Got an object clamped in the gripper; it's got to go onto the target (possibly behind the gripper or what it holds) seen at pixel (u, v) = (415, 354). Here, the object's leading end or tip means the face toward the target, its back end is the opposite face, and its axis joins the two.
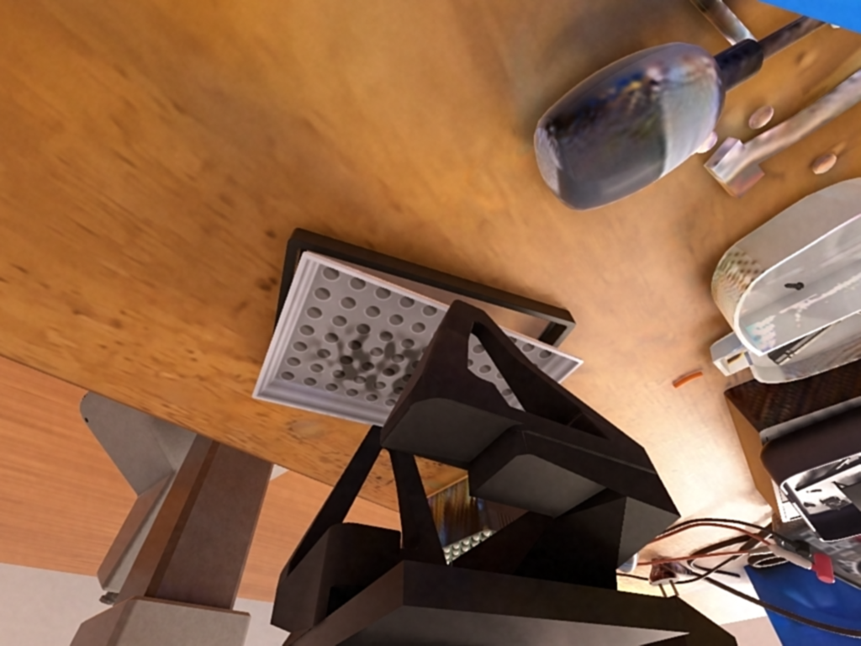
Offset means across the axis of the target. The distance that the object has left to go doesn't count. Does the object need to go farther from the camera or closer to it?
Farther from the camera, by 6.5 mm.
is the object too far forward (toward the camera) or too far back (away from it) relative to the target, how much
too far forward, 6.5 mm
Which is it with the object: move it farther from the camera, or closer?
Move it farther from the camera, 6.5 mm.
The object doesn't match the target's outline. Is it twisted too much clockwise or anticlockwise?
clockwise
